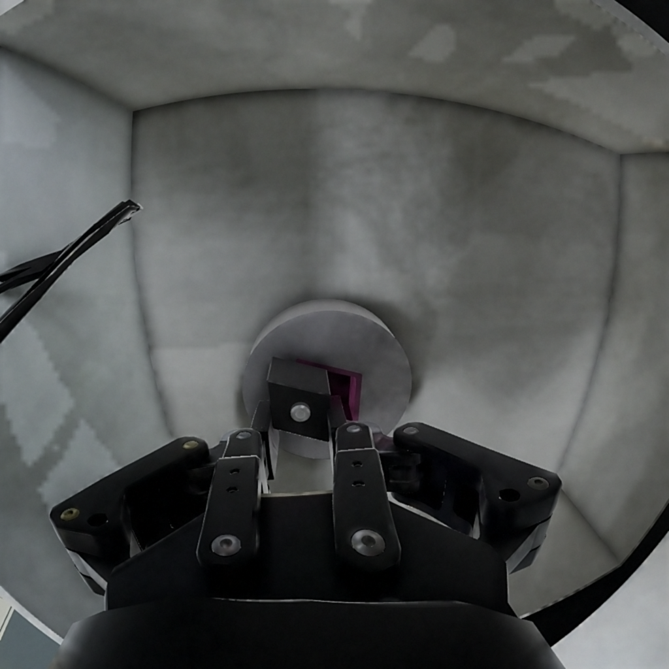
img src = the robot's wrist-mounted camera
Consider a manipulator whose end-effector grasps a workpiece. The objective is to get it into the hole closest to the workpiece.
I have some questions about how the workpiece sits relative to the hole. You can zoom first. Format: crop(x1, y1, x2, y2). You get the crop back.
crop(210, 270, 410, 470)
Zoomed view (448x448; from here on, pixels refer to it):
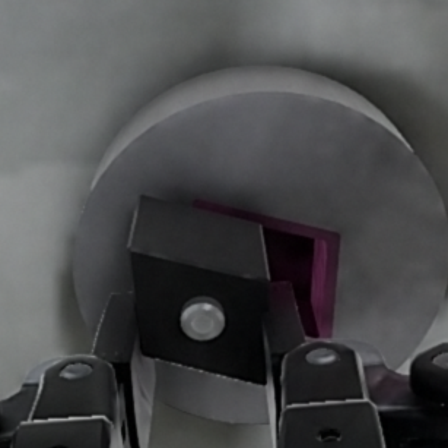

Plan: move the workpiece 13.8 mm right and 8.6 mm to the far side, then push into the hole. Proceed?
Yes. It's already straight, so go ahead.
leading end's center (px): [200, 260]
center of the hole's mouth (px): [265, 280]
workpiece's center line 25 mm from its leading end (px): [200, 323]
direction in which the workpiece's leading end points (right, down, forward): [-0.09, -0.32, 0.94]
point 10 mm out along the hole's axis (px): [269, 303]
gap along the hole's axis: 4.2 mm
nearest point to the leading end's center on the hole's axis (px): [267, 289]
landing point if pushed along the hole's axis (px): [200, 251]
